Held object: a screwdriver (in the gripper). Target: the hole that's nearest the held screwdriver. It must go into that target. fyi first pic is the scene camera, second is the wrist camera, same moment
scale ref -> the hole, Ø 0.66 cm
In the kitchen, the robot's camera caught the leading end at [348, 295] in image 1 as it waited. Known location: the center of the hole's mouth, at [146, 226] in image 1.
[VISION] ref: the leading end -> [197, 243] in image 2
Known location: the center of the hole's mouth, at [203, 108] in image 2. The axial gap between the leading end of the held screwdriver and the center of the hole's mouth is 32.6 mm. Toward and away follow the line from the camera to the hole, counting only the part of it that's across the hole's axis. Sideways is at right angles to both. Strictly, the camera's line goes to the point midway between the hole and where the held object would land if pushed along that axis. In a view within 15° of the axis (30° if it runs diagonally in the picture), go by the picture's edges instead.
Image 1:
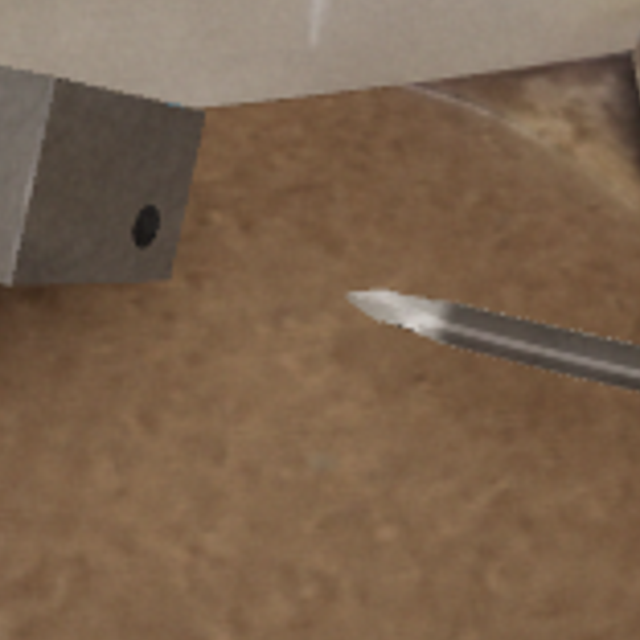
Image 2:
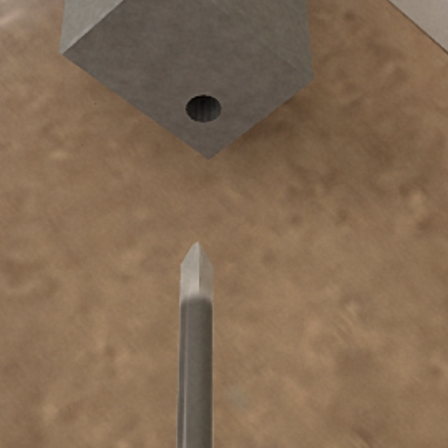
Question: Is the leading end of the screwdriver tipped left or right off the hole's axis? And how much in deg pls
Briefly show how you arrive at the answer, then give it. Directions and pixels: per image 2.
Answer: Leading end at [197, 243]
30 mm back along its center line: [194, 390]
If it were straight, that would be at [196, 387]
The difference has a component of 1.7 px left
At about 6.66 px/mm, that's 1.7 / 6.66 = 0.3 mm
Its back end leans asin(0.3 / 30) = 1° that way, so its leading end points right
Answer: Right, 1°
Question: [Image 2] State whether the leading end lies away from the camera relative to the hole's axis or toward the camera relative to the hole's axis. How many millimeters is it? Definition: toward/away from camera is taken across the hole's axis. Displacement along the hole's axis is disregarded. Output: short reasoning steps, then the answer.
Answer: Image 2: leading end at [197, 243], hole at [203, 108]
Image 1: leading end at [348, 295], hole at [146, 226]
Let g be the gap along the axis, d the offset away from image 2's camera, and s the offset to the right in image 2
s ≈ -1.0 mm
In image 2 it looks 22.4 mm out along the axis: 0.65 g + 0.76 d = 22.4
In image 1 it looks 1.9 mm across the axis (down is positive): 0.62 d - 0.78 s = 1.9
Solving: g = 32.3 mm, d = 1.8 mm
Answer: Away, 1.8 mm
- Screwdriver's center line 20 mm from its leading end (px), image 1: [493, 334]
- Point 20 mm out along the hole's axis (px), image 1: [265, 259]
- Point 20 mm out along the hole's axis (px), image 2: [203, 184]
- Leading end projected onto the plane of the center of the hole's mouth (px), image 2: [198, 116]
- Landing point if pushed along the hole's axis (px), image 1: [145, 239]
